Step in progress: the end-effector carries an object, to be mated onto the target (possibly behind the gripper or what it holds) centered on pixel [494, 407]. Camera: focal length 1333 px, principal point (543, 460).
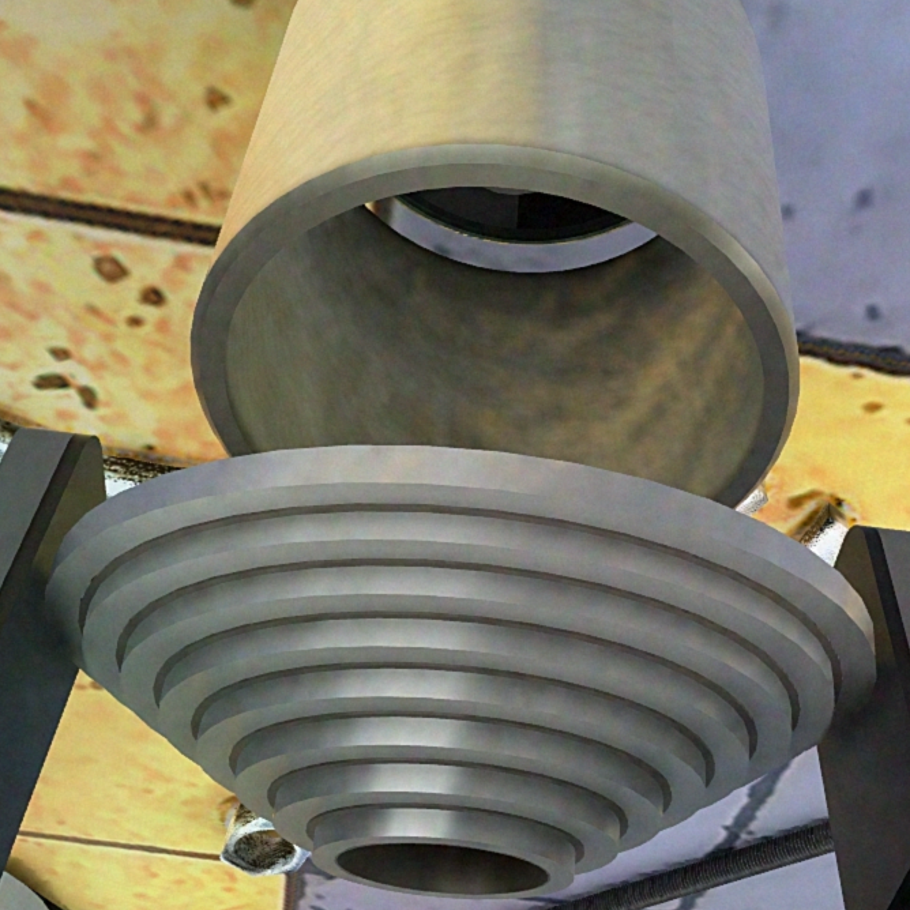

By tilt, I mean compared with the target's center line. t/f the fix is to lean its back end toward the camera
true

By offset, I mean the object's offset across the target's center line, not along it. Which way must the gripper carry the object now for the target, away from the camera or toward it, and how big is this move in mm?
Away from the camera, 4 mm.
